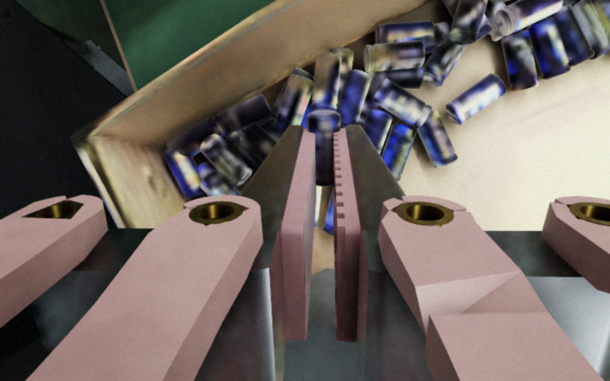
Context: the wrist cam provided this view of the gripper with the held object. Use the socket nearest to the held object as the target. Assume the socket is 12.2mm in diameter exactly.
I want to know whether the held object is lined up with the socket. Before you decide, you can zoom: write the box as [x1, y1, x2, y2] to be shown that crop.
[160, 50, 470, 360]
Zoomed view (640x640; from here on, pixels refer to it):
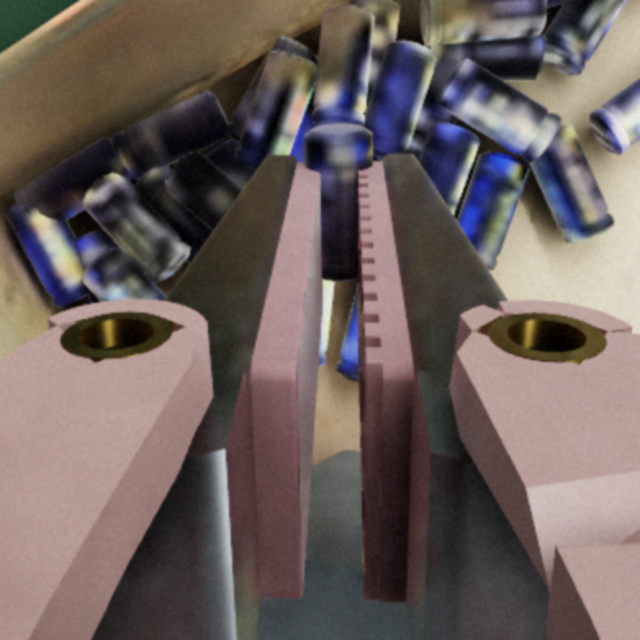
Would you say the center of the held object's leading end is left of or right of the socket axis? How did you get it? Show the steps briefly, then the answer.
Leading end at (340, 271), socket at (402, 532)
Gap along the axis ≈ 32.3 mm
Pushed straight in, it lands at (344, 519)
Its miss has a component of 57.8 px left
Scale that way ≈ 7.89 px/mm
Offset = 57.8 / 7.89 = 7.3 mm
Answer: left
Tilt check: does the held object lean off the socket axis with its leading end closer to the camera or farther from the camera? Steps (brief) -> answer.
If it were straight, the held object would be seen about 87° from end-on
It's seen about 69° from end-on
Its back end leans 87 - 69 = 18° closer to the camera, so its leading end points farther from the camera
Answer: farther
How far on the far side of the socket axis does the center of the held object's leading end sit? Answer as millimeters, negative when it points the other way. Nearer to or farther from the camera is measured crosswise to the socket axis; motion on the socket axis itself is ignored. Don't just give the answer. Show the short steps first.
Leading end at (340, 271), socket at (402, 532)
Gap along the axis ≈ 32.3 mm
Pushed straight in, it lands at (344, 519)
Its miss has a component of 12.0 px farther from the camera
Scale that way ≈ 2.64 px/mm
Offset = 12.0 / 2.64 = 4.5 mm
Answer: 4.5
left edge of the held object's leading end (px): (308, 272)
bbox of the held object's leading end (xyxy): [308, 260, 373, 284]
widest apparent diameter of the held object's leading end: 64 px
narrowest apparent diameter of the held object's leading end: 24 px
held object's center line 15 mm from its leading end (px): (338, 156)
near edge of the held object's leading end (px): (340, 284)
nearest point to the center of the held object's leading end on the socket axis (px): (399, 272)
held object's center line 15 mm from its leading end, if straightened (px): (339, 153)
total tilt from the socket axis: 19 degrees
